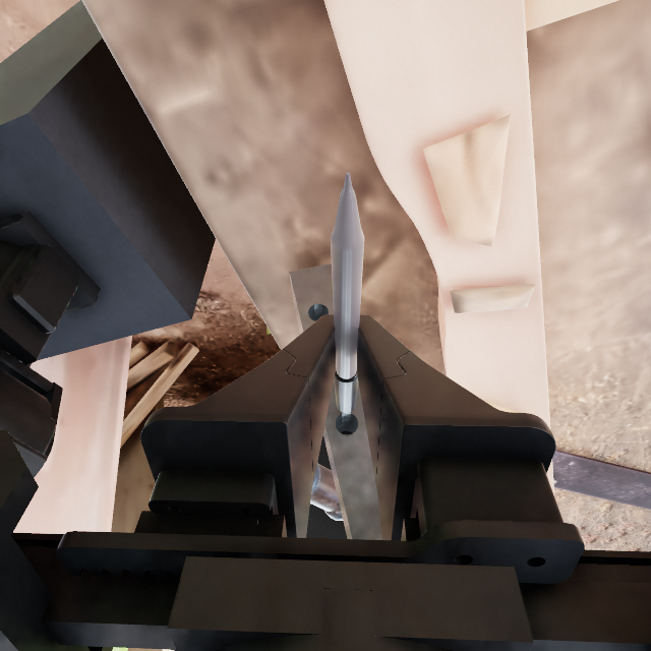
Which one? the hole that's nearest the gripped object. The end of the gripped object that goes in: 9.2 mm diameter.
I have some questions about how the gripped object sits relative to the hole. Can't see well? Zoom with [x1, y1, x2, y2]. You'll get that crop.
[270, 360, 380, 470]
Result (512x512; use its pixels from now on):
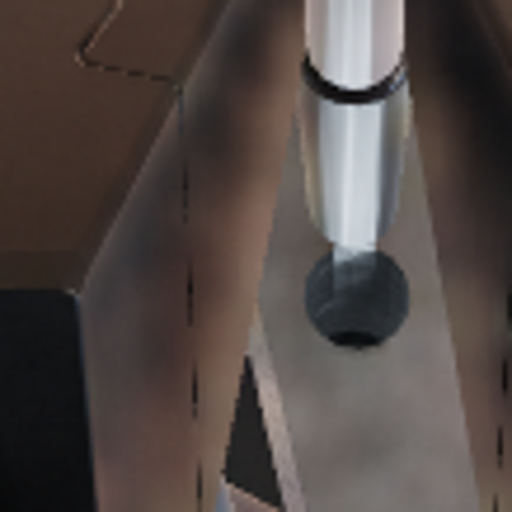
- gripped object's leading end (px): (353, 209)
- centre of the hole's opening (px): (356, 296)
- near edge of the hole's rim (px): (354, 349)
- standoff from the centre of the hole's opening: 8.3 mm
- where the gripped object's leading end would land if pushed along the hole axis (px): (351, 239)
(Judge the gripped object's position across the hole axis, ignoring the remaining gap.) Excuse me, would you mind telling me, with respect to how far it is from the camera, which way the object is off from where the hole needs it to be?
Too far from the camera
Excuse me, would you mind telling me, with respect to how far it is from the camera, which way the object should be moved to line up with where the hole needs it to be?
Nearer the camera
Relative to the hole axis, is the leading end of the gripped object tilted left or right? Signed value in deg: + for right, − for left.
1
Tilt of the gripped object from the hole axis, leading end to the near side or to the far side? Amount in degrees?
far side, 3°
